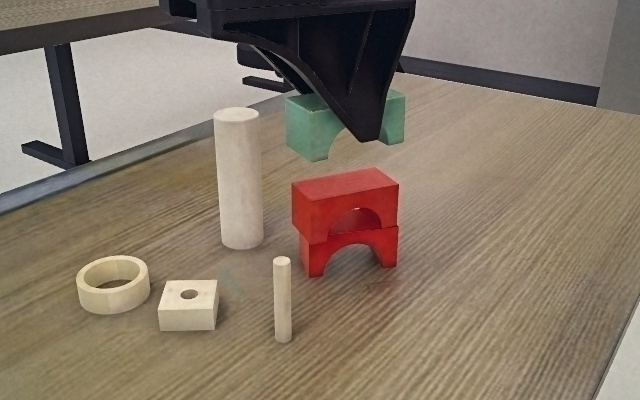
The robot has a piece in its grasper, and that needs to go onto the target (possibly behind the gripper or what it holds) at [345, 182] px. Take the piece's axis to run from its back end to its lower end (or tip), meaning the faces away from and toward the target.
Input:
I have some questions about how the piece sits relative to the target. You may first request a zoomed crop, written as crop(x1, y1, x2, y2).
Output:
crop(240, 90, 460, 310)
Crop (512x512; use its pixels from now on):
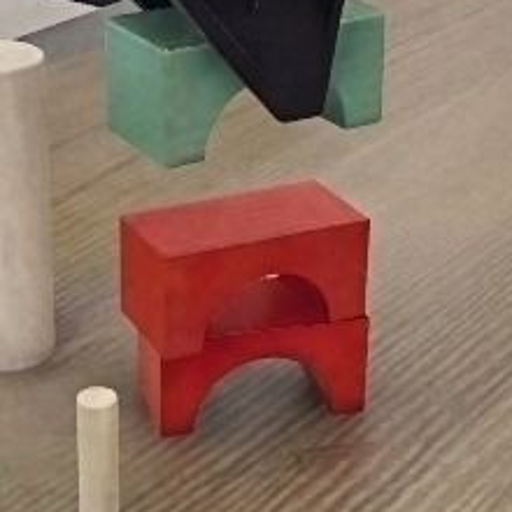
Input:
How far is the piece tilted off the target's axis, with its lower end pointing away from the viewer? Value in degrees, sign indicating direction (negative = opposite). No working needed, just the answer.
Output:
0
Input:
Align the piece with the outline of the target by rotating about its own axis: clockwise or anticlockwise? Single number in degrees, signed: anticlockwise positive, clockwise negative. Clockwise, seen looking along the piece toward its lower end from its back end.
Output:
-4
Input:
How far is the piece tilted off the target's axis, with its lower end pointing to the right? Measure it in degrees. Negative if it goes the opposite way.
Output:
1
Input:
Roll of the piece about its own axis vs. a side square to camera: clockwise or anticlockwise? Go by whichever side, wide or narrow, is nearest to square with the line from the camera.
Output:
anticlockwise
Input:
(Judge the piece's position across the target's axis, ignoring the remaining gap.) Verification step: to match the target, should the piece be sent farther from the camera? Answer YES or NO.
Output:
YES
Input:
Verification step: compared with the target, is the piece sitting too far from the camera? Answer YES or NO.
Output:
NO
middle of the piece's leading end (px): (245, 126)
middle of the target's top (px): (245, 216)
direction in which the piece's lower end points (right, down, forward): [0.01, 0.90, 0.43]
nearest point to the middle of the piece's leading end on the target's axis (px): (248, 108)
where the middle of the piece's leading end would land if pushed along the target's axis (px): (242, 237)
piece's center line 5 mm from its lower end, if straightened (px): (245, 107)
